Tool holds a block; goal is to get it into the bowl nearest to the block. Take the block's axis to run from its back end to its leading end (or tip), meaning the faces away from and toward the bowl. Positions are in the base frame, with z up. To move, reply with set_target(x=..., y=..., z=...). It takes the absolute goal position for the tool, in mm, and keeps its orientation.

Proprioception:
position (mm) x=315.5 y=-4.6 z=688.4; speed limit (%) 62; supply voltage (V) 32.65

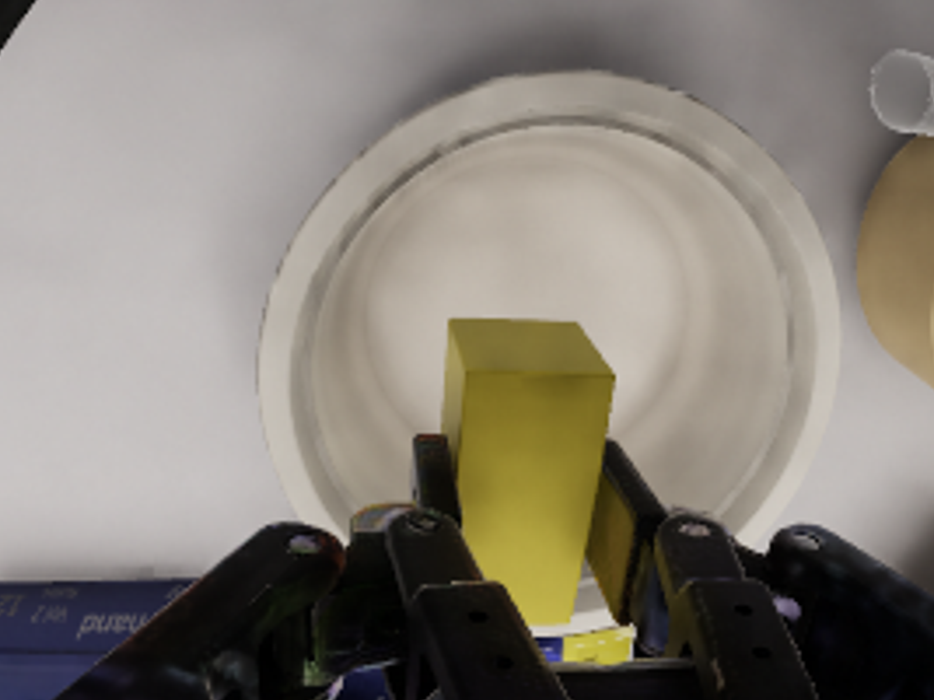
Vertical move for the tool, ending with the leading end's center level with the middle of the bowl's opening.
set_target(x=315.5, y=-4.6, z=665.3)
